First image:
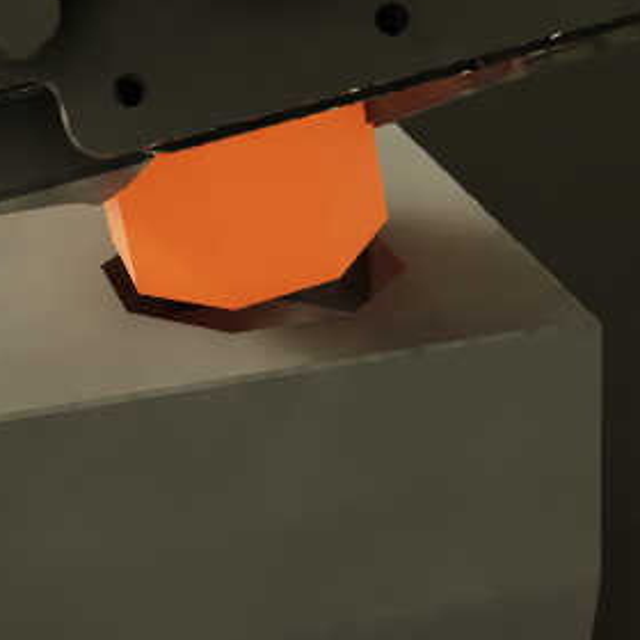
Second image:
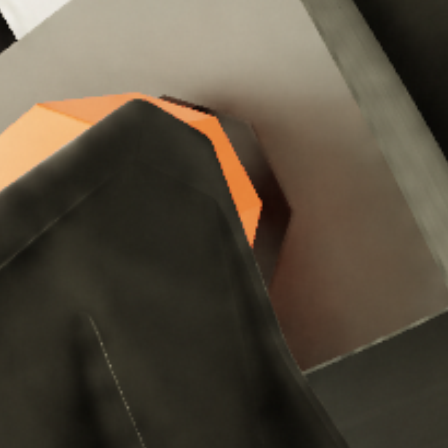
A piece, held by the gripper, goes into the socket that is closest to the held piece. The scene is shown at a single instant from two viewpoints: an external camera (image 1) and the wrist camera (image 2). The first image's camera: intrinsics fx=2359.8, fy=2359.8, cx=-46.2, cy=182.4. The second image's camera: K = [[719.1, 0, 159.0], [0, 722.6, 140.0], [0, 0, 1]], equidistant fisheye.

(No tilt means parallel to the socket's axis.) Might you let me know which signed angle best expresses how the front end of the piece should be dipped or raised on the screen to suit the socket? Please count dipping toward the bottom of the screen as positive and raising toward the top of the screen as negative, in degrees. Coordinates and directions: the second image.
+9°
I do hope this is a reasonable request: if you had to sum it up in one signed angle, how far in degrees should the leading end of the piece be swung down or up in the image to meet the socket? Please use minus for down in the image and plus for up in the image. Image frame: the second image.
-9°
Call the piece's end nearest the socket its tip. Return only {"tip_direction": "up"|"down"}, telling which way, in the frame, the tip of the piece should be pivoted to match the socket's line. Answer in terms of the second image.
{"tip_direction": "down"}
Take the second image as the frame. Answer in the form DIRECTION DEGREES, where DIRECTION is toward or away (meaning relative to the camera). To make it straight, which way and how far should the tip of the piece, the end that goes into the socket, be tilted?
away 6
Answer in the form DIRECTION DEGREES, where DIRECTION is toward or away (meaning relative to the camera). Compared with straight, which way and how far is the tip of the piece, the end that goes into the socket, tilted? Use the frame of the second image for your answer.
toward 6
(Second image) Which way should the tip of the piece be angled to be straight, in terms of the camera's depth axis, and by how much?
Away from the camera, 6°
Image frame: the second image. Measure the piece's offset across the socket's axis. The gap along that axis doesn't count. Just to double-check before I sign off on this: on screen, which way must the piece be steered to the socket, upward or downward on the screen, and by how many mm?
Downward, 1 mm
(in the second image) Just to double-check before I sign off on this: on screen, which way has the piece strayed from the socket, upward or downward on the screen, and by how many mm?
Upward, 1 mm
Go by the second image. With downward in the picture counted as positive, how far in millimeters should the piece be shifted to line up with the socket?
+1 mm
